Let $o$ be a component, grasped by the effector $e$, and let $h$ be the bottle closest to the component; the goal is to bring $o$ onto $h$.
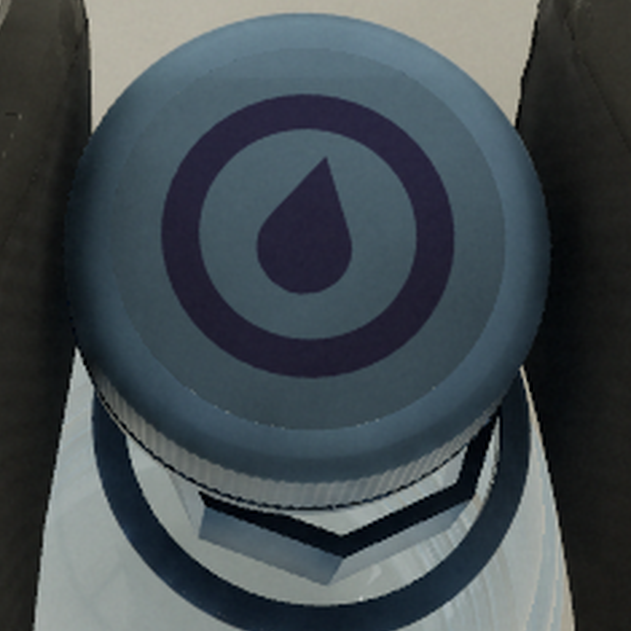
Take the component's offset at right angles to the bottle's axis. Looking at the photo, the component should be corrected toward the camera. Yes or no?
Yes
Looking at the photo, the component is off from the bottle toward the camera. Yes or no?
No
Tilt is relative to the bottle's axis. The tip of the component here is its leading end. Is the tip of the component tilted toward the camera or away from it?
away
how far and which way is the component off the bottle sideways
3.8 mm left
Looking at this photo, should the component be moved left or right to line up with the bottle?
It should be moved right.
